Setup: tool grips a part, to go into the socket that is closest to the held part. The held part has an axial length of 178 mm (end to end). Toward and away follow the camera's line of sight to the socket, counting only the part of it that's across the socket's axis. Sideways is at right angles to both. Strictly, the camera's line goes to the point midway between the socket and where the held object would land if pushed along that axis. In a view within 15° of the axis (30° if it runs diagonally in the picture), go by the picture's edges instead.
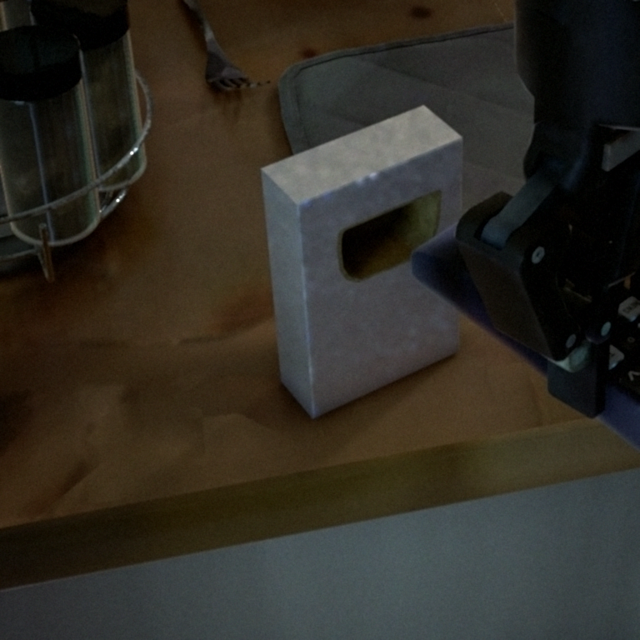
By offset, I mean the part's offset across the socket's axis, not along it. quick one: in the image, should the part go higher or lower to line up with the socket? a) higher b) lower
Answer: b
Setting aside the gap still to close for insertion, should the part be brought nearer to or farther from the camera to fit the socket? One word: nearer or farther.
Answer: nearer
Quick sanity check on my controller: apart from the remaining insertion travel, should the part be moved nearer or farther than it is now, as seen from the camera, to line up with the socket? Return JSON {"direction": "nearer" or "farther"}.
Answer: {"direction": "nearer"}
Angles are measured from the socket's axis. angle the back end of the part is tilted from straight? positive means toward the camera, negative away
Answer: -13°
